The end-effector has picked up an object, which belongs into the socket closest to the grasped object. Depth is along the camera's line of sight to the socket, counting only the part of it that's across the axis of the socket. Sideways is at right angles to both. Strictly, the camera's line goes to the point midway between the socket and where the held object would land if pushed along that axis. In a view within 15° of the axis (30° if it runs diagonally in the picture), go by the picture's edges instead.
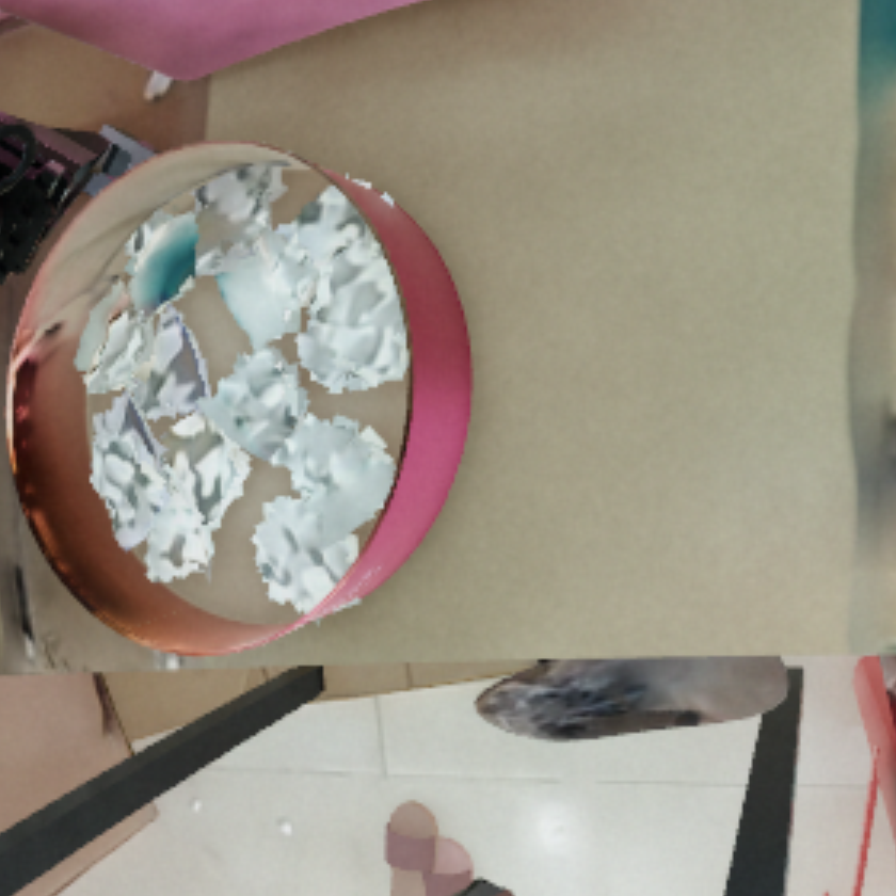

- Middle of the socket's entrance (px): [115, 163]
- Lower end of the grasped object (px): [95, 154]
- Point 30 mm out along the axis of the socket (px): [85, 155]
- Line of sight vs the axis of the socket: 42.9°

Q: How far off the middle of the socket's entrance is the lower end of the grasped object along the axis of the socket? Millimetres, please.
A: Can't tell exactly from this far: about 4 to 74 mm. A closer look would help.
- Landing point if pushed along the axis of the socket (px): [120, 161]

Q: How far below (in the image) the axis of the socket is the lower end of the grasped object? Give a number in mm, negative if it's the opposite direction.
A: -2.1

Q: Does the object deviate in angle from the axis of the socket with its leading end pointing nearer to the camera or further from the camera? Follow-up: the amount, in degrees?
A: Hard to tell from this view: probably between 15.0° nearer and 18.0° further. A closer look or another angle would help.

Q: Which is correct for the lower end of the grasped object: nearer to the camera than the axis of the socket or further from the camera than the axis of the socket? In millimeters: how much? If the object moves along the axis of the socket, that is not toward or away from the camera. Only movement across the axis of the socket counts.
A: Hard to tell from this view: somewhere between 13.0 mm nearer and 1.0 mm nearer. A closer look or another angle would help.

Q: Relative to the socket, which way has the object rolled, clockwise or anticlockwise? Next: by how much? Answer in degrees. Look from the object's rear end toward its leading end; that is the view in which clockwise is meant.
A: Unclear from this view: probably between 6.0° clockwise and 25.0° anticlockwise. I'd look again from closer, or from another side.

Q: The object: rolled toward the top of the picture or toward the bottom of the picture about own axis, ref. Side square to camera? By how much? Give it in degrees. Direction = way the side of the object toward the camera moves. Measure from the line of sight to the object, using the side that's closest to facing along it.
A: Unclear from this view: somewhere between 14.0° up and 17.0° down. A closer look or another angle would help.
